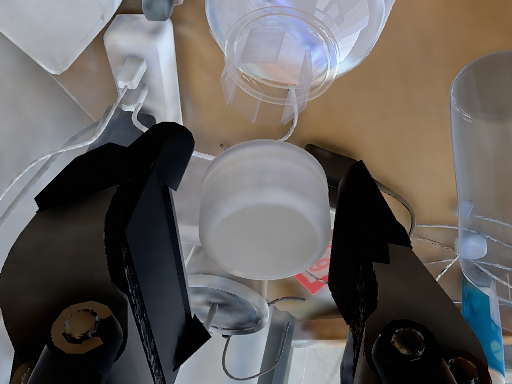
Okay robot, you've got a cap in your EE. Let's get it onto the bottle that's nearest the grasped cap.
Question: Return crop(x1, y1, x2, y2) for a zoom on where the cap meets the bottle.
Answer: crop(110, 50, 390, 330)
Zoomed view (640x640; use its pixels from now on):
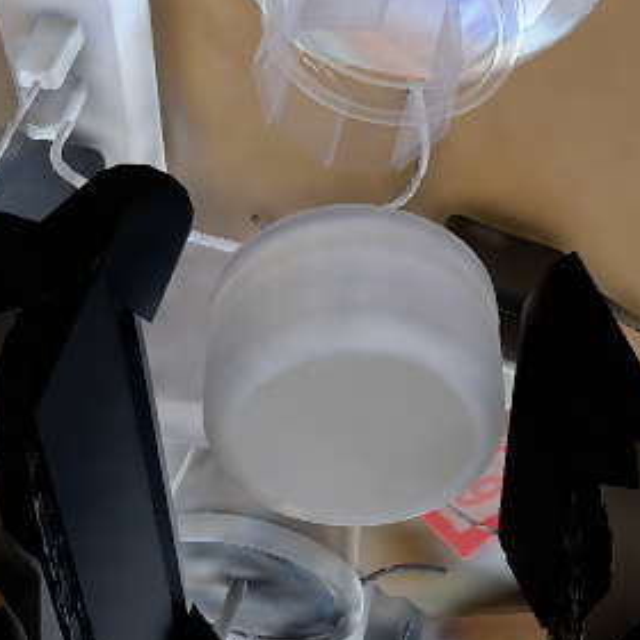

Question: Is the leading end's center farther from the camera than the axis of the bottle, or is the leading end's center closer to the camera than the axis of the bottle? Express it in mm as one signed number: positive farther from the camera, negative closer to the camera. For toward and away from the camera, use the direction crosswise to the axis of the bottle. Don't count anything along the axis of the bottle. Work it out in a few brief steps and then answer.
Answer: Leading end at x=352, y=315, bottle at x=350, y=99
Gap along the axis ≈ 30.6 mm
Pushed straight on, it lands at x=400, y=121
Its miss has a component of 7.7 px farther from the camera
Scale that way ≈ 6.33 px/mm
Offset = 7.7 / 6.33 = 1.2 mm
So: 1.2

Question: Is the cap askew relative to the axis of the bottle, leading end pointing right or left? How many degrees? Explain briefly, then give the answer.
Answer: Leading end at x=352, y=315
10 mm back along its center line: x=353, y=383
If it were straight, that would be at x=334, y=391
The difference has a component of 16.6 px right
At about 10.08 px/mm, that's 16.6 / 10.08 = 1.6 mm
Its rear end leans asin(1.6 / 10) = 9° that way, so its leading end points left
So: Left, 9°

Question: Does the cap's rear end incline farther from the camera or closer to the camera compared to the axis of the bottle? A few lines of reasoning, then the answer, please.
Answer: Leading end at x=352, y=315
10 mm back along its center line: x=353, y=383
If it were straight, that would be at x=334, y=391
The difference has a component of 9.8 px closer to the camera
At about 5.88 px/mm, that's 9.8 / 5.88 = 1.7 mm
Its rear end leans asin(1.7 / 10) = 10° that way, so its leading end points farther from the camera
So: Closer
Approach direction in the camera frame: [0.20, -0.76, 0.62]
